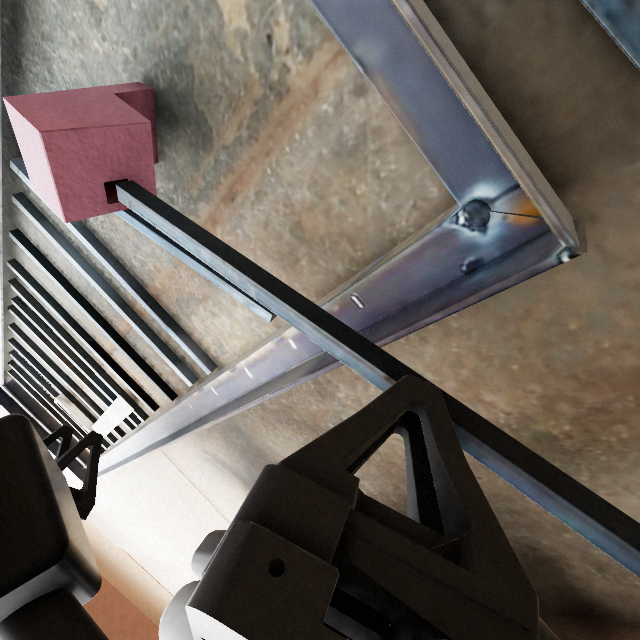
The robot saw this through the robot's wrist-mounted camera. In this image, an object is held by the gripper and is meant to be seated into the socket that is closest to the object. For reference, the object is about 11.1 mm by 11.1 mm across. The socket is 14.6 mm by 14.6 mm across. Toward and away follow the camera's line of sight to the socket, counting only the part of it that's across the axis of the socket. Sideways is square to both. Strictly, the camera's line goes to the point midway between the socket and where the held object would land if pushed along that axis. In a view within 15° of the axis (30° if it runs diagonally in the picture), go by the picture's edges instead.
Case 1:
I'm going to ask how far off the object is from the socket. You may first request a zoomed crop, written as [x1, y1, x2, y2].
[80, 140, 180, 240]
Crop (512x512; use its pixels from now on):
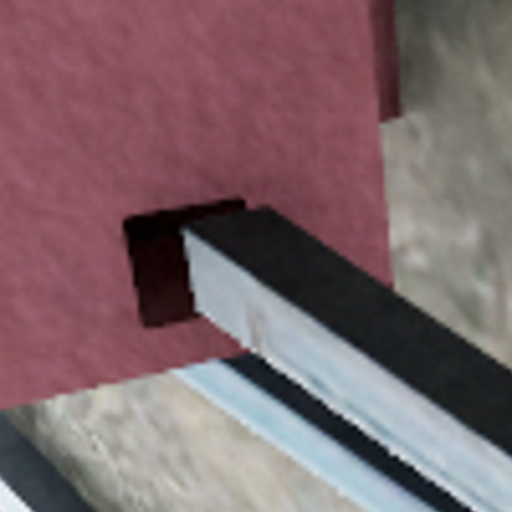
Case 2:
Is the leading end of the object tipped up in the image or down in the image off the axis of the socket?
down
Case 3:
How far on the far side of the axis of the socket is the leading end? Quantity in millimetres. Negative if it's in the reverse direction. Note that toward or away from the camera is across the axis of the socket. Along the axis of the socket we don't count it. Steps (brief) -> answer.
Leading end at (232, 257), socket at (194, 263)
Gap along the axis ≈ 7.1 mm
Pushed straight in, it lands at (200, 228)
Its miss has a component of 20.6 px closer to the camera
Scale that way ≈ 7.93 px/mm
Offset = 20.6 / 7.93 = 2.6 mm
=> -2.6
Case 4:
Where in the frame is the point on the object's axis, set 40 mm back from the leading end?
(444, 405)
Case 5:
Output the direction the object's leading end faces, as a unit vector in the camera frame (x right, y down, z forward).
[-0.77, -0.53, 0.35]
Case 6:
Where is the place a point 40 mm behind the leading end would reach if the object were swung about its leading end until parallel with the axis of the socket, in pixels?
(422, 429)
